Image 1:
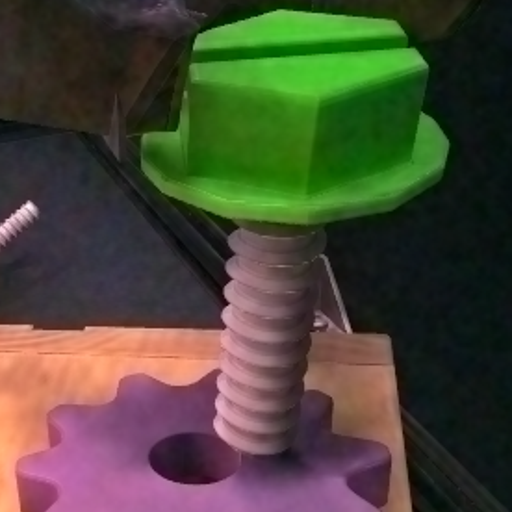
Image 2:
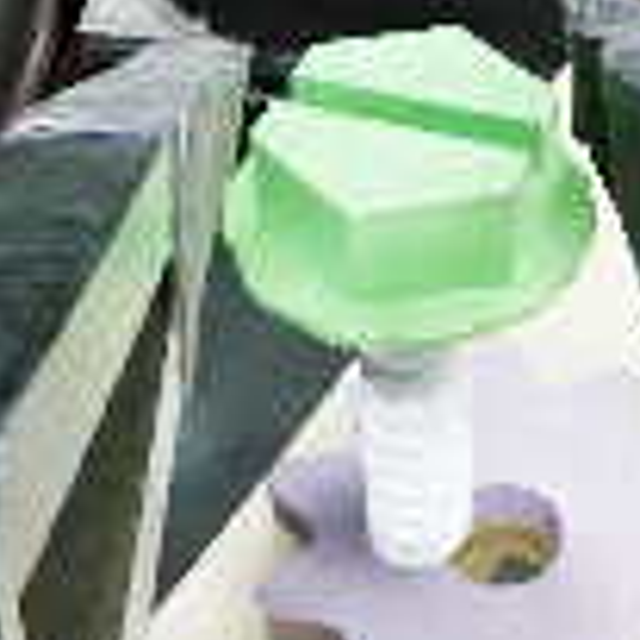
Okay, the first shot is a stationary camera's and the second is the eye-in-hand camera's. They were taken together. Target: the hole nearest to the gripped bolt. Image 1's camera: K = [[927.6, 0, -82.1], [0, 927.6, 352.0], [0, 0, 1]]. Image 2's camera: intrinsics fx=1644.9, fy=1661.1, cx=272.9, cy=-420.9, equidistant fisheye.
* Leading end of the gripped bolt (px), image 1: (250, 435)
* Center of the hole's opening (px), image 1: (194, 457)
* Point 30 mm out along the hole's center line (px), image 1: (189, 276)
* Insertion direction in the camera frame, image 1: [0.16, 0.87, 0.47]
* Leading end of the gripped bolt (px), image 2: (418, 530)
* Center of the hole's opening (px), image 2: (501, 533)
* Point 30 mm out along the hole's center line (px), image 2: (508, 391)
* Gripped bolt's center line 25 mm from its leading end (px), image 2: (414, 382)
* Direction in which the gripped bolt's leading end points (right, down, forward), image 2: [0.07, 0.94, 0.34]
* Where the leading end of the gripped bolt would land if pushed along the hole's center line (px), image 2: (418, 536)
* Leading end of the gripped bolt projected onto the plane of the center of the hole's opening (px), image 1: (250, 443)
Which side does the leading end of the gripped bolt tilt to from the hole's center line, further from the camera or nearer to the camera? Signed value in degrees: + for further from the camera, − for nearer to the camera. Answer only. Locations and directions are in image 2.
-9
